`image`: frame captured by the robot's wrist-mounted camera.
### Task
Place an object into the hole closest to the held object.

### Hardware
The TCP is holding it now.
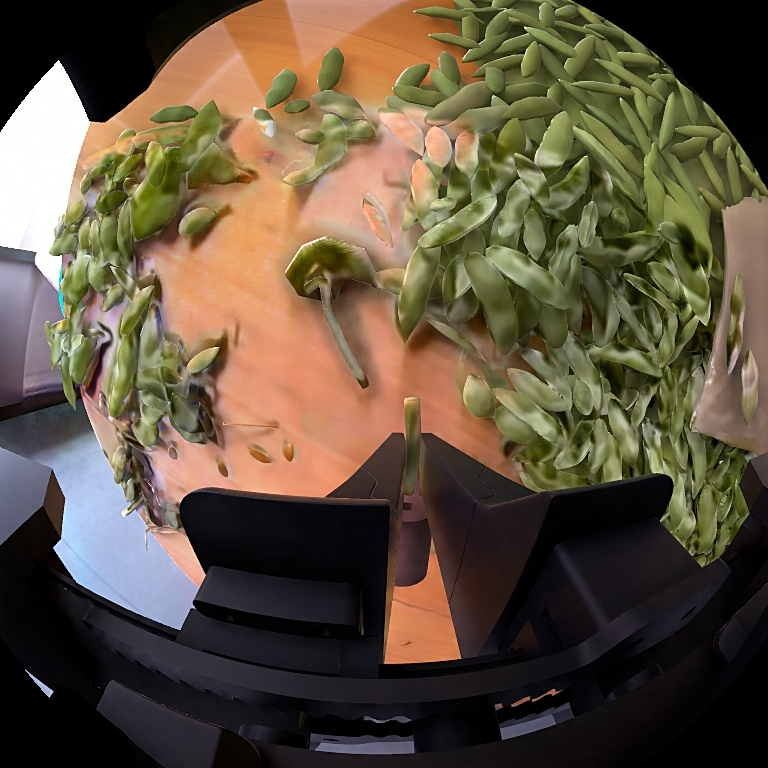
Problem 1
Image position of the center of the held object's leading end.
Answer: [408, 492]
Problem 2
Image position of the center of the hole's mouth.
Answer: [406, 506]
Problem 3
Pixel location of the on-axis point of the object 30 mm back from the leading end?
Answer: [412, 412]
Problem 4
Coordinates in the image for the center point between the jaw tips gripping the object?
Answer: [409, 447]
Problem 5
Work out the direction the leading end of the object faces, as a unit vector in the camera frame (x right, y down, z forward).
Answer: [-0.02, 0.99, 0.16]
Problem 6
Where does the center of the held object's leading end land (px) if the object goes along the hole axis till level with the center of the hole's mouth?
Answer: [406, 512]
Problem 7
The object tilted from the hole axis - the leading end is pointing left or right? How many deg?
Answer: Right, 1°
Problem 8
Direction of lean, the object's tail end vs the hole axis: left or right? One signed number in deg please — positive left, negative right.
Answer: 1
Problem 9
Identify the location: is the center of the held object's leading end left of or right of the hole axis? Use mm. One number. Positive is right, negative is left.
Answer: 0
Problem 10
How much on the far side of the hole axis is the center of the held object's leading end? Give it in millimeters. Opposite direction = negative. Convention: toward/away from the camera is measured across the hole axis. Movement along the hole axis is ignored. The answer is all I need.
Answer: -5
